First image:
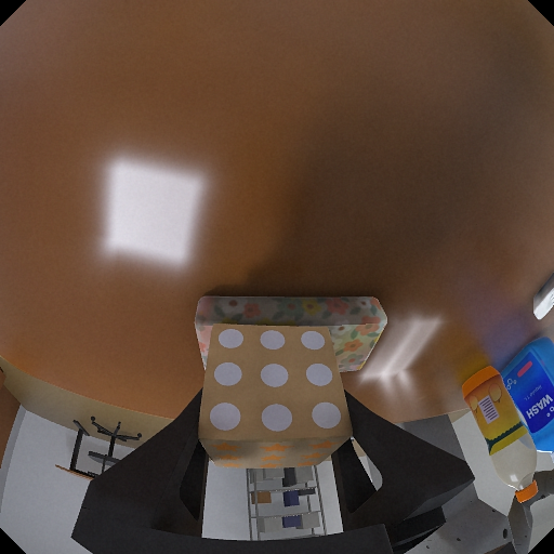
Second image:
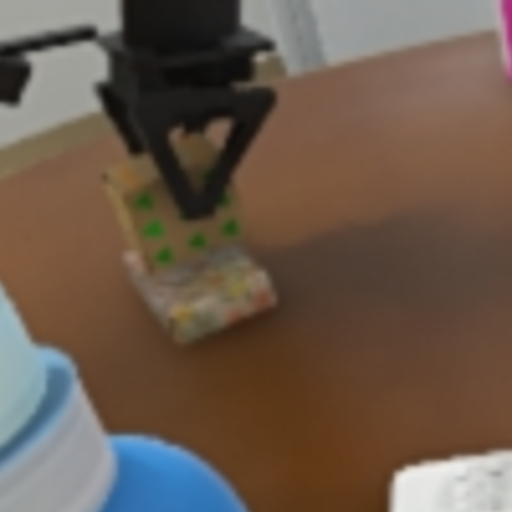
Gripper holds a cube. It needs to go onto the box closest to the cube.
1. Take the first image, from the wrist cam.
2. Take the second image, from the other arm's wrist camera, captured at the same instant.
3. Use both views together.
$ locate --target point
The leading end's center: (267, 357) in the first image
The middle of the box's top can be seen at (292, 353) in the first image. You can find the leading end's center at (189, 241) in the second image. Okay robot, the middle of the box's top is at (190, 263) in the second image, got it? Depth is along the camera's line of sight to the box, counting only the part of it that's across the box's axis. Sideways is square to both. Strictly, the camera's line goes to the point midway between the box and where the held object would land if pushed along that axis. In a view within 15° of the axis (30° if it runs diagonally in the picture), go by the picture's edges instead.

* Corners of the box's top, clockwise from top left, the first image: (193, 322), (390, 319), (361, 371), (206, 376)
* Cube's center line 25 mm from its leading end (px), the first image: (269, 399)
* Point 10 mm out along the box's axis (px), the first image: (294, 368)
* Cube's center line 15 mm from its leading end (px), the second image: (182, 219)
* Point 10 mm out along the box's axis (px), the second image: (185, 248)
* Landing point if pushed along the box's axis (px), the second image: (193, 250)
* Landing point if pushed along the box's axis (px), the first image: (266, 348)
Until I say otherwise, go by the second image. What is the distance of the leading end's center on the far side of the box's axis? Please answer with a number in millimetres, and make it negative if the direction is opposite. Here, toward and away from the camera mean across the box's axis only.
15.8
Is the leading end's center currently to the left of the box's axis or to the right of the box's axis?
Right
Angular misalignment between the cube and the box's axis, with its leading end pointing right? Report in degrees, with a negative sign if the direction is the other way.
0
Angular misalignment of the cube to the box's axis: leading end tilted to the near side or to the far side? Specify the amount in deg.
2 degrees to the near side
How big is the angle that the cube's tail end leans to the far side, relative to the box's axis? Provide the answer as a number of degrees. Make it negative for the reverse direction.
2
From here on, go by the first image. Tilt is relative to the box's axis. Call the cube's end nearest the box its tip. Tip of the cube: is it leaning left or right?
Right.
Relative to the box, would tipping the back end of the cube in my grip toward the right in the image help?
Yes
